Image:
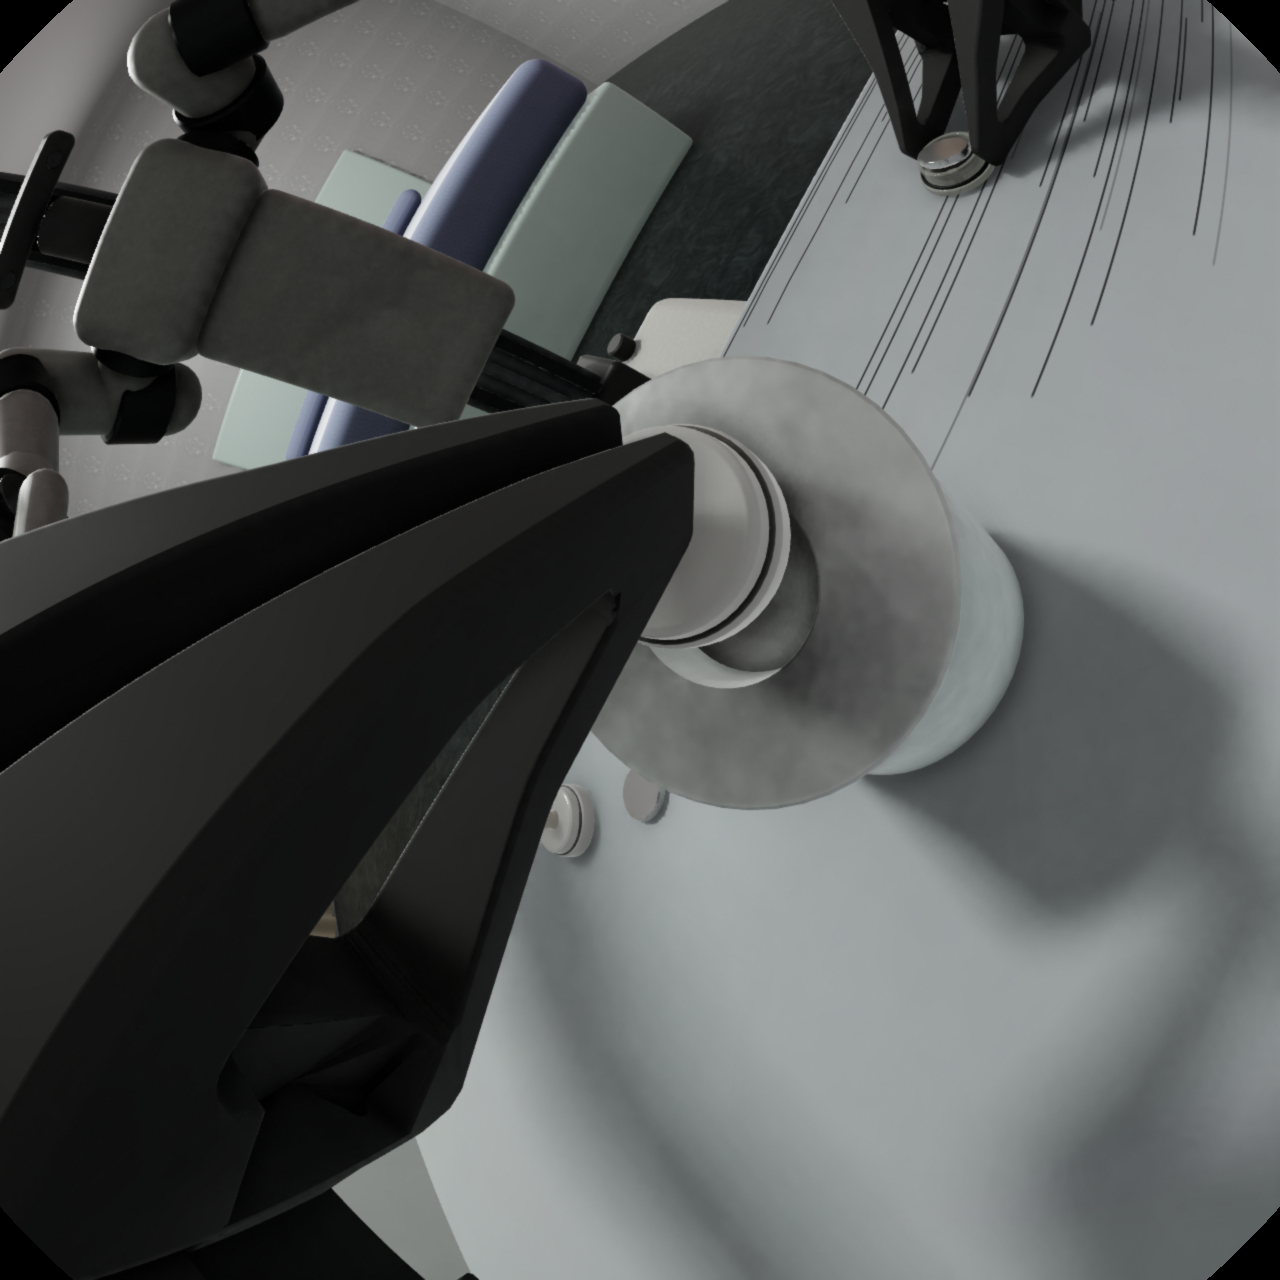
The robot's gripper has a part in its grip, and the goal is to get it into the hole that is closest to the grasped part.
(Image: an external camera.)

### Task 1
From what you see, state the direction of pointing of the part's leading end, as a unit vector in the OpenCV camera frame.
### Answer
[0.46, -0.03, 0.89]

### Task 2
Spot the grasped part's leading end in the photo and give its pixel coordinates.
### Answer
(684, 538)

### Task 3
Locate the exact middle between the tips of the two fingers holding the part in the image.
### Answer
(649, 464)

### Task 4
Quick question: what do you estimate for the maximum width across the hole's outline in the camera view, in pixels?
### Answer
206

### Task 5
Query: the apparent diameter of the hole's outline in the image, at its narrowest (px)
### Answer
188

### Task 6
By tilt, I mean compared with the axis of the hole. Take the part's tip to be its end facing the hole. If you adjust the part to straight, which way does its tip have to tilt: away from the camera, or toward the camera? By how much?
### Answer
Toward the camera, 3 degrees

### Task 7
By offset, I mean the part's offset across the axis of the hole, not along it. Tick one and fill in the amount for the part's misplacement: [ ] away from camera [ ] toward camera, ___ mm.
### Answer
Away from camera, 2 mm

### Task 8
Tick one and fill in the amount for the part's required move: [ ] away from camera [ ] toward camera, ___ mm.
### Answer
Toward camera, 2 mm

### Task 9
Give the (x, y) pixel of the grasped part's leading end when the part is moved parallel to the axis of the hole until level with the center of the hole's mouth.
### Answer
(706, 540)

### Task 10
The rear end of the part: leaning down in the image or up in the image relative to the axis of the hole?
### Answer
up

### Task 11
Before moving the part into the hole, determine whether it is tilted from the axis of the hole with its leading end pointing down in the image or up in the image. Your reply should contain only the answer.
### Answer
down
